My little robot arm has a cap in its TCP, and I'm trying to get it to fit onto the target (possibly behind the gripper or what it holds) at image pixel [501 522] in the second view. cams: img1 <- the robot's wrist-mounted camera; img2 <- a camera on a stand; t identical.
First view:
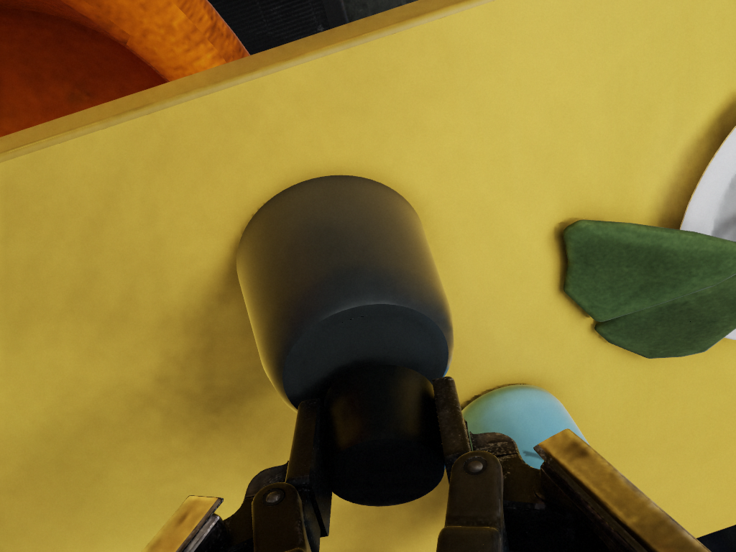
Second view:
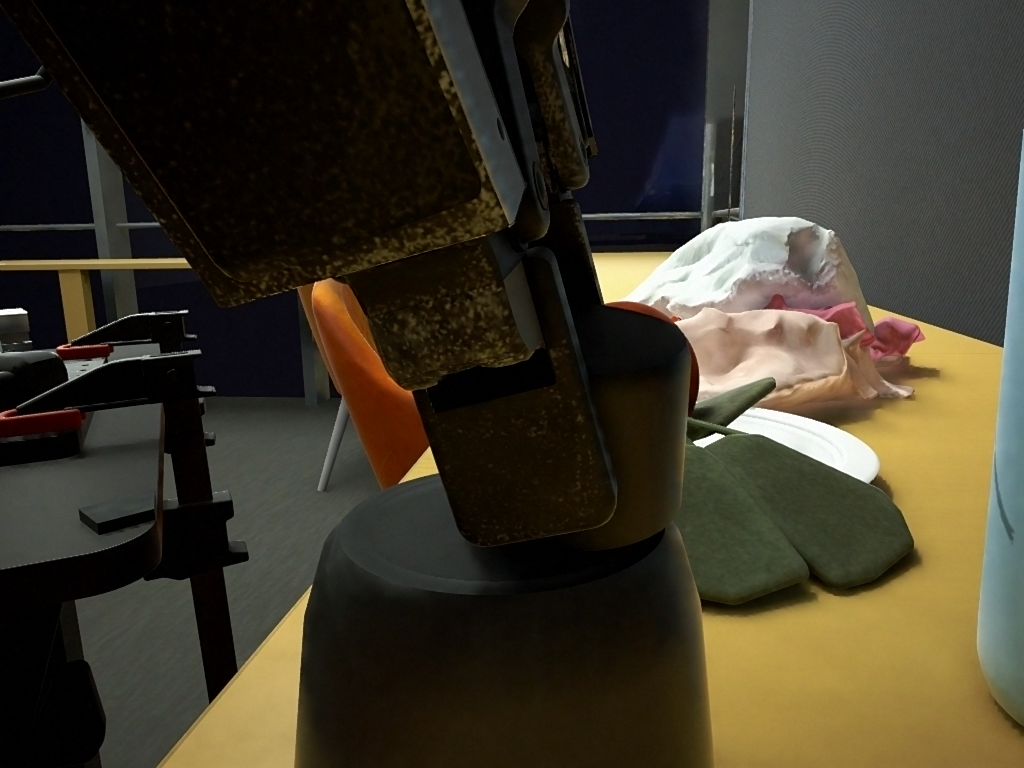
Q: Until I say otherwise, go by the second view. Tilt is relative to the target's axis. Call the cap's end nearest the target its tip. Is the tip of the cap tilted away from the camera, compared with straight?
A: Yes
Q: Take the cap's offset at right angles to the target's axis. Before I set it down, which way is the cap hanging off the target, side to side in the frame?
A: Right
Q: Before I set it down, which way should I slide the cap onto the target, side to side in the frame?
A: Left
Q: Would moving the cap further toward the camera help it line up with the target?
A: No
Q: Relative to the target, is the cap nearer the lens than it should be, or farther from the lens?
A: Nearer
